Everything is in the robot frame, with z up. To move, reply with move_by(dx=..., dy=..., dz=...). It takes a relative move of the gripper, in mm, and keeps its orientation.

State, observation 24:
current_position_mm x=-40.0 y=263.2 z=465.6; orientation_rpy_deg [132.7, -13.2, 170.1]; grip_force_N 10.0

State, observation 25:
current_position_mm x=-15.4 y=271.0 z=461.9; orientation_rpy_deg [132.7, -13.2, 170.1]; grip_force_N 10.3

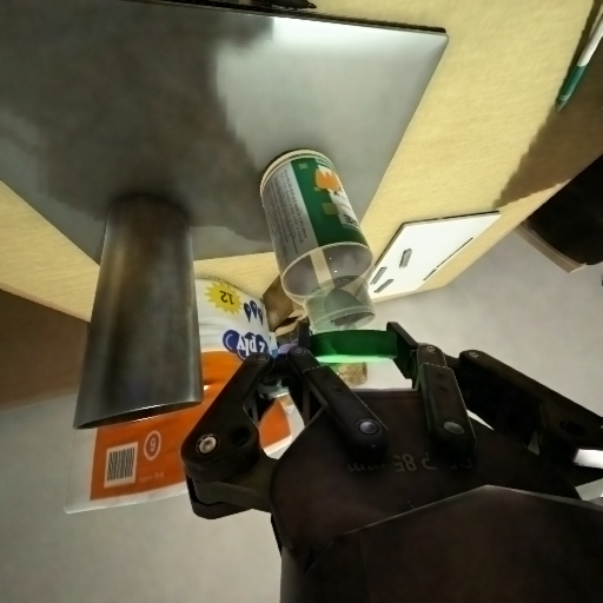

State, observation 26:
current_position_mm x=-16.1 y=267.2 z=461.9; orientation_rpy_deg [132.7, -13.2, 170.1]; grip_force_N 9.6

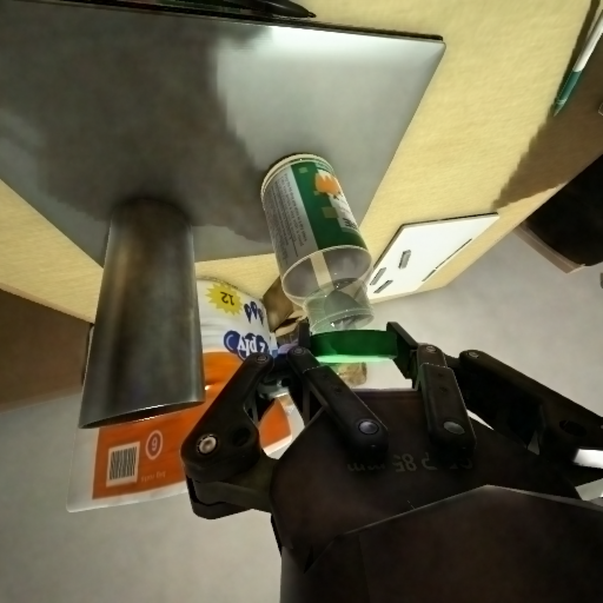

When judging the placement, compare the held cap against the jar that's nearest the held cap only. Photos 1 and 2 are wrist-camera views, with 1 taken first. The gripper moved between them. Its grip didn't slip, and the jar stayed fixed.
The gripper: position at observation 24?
x=-40.0 y=263.2 z=465.6
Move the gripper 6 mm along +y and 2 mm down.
move_by(dx=0.0, dy=6.0, dz=-2.0)
